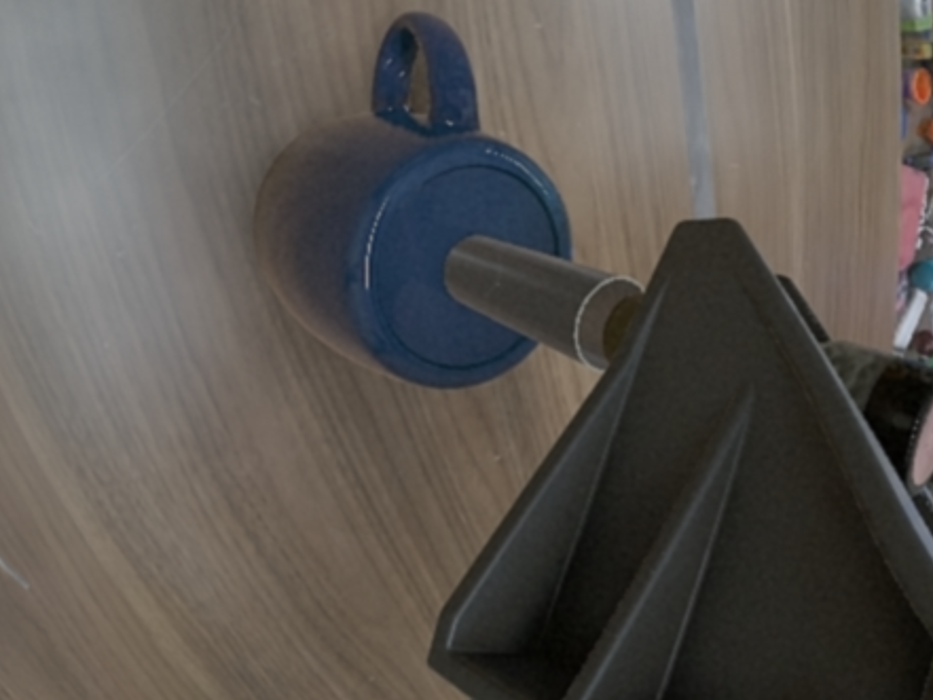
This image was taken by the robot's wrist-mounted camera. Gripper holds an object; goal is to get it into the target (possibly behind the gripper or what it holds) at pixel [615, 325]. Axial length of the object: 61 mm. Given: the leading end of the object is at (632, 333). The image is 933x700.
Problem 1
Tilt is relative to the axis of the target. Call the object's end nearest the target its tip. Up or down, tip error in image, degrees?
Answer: Down 2°

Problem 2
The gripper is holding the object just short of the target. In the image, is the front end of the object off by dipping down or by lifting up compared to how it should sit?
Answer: down

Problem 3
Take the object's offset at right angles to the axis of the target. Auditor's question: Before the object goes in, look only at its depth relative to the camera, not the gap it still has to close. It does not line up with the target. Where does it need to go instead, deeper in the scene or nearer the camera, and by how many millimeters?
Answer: Nearer the camera, 2.2 mm

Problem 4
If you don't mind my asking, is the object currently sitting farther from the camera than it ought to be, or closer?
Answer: farther

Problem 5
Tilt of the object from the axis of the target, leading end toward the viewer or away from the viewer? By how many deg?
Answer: toward, 1°
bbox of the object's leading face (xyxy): [600, 292, 661, 373]
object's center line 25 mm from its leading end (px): (735, 368)
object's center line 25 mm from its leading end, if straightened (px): (733, 372)
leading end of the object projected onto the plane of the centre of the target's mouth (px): (622, 329)
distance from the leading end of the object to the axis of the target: 2.2 mm
